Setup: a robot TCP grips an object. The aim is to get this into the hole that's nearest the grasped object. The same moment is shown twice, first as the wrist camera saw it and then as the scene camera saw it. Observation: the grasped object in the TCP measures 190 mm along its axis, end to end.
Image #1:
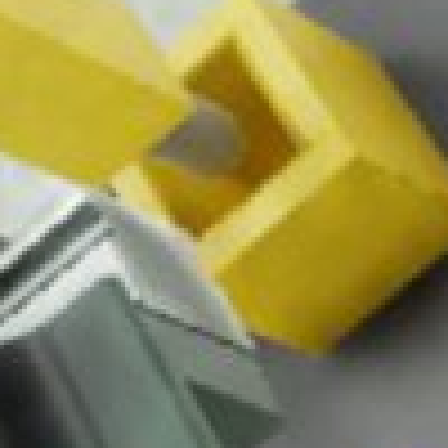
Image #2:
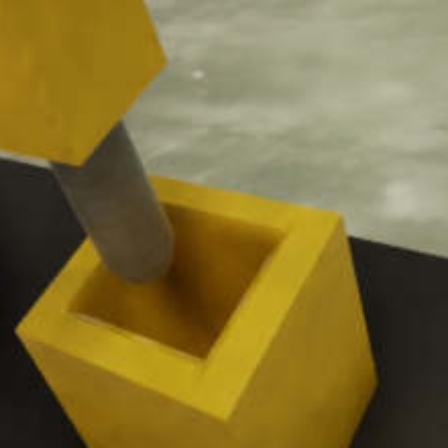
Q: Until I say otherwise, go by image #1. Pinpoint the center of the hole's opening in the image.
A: (211, 140)
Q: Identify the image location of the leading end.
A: (221, 149)
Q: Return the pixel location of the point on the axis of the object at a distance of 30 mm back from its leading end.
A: (74, 81)
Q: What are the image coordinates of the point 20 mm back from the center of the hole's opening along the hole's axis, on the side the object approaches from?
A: (110, 93)
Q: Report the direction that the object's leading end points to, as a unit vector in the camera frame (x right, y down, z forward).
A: [0.58, 0.31, 0.75]
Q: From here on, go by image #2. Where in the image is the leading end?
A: (146, 265)
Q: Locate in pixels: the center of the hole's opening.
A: (173, 272)
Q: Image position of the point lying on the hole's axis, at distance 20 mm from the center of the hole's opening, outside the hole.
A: (114, 128)
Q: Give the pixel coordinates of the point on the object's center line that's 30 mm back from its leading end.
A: (31, 33)
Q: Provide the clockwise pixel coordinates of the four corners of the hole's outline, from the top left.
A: (149, 202), (282, 233), (204, 362), (68, 309)
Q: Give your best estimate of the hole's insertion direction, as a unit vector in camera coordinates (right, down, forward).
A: [0.36, 0.75, 0.56]
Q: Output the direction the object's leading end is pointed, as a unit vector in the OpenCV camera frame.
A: [0.40, 0.74, 0.54]
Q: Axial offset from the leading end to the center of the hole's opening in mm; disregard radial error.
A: 1.2 mm
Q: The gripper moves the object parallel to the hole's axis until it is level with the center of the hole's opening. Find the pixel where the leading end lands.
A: (150, 272)
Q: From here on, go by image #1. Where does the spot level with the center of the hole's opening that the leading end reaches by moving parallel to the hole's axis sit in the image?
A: (227, 152)
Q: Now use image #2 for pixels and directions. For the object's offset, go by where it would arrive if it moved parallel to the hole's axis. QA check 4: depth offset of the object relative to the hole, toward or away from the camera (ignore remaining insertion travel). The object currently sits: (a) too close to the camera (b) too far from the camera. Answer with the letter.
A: b
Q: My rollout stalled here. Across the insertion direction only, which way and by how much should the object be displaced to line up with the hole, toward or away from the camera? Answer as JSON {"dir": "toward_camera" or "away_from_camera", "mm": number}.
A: {"dir": "toward_camera", "mm": 1.2}
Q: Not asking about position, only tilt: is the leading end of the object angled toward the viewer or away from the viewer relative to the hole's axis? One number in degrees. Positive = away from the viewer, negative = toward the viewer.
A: -1
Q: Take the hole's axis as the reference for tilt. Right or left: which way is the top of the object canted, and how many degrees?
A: Left, 2 degrees
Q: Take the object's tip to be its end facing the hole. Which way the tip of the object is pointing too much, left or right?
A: It points too much to the right.
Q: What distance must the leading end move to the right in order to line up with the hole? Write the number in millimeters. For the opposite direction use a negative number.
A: 2.3
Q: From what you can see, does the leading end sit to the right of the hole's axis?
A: No
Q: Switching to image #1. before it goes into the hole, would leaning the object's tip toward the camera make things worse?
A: no
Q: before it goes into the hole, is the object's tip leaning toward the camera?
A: no
